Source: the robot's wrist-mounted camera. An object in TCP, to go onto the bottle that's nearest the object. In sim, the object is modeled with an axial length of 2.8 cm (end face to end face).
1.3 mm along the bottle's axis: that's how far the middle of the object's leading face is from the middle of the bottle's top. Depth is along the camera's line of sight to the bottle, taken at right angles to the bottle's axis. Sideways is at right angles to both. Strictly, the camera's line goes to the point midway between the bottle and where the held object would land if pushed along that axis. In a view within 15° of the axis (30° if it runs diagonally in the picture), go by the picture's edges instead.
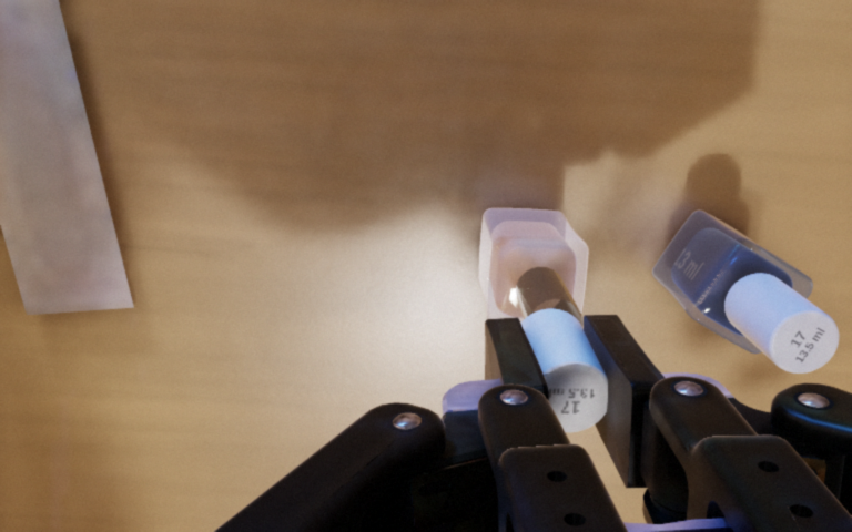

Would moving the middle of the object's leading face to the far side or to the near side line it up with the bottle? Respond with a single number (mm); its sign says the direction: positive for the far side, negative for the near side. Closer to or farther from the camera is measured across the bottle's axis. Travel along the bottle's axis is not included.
-2.9
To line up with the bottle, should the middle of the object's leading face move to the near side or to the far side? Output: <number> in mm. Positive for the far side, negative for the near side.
-2.9
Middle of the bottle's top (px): (555, 324)
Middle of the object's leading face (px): (548, 341)
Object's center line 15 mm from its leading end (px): (560, 370)
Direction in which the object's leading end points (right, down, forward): [-0.01, -0.32, 0.95]
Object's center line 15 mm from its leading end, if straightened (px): (560, 369)
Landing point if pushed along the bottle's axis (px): (548, 339)
